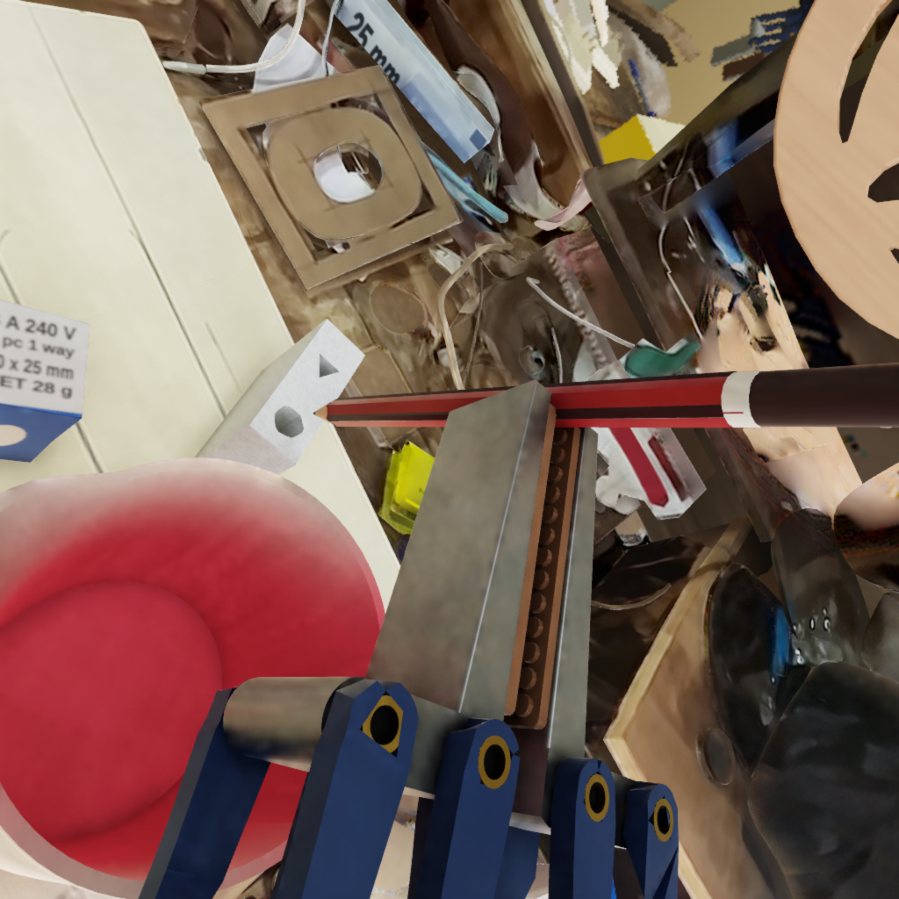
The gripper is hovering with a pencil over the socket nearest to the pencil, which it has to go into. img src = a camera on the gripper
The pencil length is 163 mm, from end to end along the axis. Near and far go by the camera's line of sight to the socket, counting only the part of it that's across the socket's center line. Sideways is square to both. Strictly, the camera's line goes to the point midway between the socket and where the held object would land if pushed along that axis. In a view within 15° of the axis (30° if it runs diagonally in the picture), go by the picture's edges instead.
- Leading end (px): (313, 413)
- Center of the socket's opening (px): (288, 421)
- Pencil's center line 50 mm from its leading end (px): (405, 410)
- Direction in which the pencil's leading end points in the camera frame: [-0.61, -0.03, 0.80]
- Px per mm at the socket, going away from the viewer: 2.5
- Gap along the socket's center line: 17.3 mm
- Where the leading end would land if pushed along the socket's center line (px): (284, 431)
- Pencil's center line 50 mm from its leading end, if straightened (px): (419, 345)
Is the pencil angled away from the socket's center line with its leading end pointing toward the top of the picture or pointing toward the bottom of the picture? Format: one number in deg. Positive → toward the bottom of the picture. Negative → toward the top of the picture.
-13
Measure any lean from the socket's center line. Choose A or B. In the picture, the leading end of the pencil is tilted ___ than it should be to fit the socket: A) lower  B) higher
B
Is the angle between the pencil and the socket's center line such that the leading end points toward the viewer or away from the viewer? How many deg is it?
Away, 16 degrees
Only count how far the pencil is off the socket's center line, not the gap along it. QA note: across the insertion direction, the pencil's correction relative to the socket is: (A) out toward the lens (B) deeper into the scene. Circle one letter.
B
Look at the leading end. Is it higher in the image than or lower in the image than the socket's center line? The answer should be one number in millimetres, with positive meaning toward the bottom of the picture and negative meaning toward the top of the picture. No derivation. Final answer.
2.0
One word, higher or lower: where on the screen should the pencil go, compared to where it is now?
higher
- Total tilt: 21 degrees
